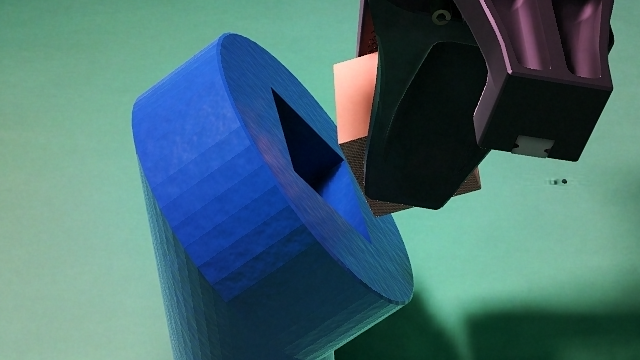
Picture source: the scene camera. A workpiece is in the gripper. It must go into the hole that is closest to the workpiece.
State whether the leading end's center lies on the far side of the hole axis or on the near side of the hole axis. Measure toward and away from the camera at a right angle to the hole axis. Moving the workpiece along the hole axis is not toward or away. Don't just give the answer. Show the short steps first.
Leading end at (353, 141), hole at (320, 165)
Gap along the axis ≈ 10.3 mm
Pushed straight in, it lands at (322, 162)
Its miss has a component of 3.0 px to the far side
Scale that way ≈ 0.93 px/mm
Offset = 3.0 / 0.93 = 3.2 mm
=> Far side
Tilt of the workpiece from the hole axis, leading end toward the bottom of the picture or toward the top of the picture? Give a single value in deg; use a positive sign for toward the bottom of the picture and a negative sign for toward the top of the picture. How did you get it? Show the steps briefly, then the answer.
Leading end at (353, 141)
10 mm back along its center line: (389, 131)
If it were straight, that would be at (384, 120)
The difference has a component of 12.0 px toward the bottom of the picture
At about 3.78 px/mm, that's 12.0 / 3.78 = 3.2 mm
Its back end leans asin(3.2 / 10) = 19° that way, so its leading end points toward the top of the picture
=> -19
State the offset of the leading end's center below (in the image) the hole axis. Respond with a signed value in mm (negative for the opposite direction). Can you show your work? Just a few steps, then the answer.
Leading end at (353, 141), hole at (320, 165)
Gap along the axis ≈ 10.3 mm
Pushed straight in, it lands at (322, 162)
Its miss has a component of 1.0 px toward the top of the picture
Scale that way ≈ 3.75 px/mm
Offset = 1.0 / 3.75 = 0.3 mm
=> -0.3
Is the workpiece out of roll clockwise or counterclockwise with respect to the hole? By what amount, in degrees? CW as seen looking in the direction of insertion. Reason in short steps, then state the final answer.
Across its leading end, its midline runs from (335, 103) to (371, 177)
Matched to the hole, that would run from (335, 102) to (371, 178)
So it's rolled about 1° counterclockwise
=> Counterclockwise, 1 degree
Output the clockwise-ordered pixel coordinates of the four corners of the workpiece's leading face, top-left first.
(332, 64), (367, 138), (374, 218), (337, 144)
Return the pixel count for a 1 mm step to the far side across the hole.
0.9
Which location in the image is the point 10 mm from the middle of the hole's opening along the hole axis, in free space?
(351, 144)
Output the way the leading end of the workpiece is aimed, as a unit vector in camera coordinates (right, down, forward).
[-0.94, 0.26, 0.22]
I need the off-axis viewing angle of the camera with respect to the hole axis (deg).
76 degrees
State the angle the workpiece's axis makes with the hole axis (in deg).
18 degrees
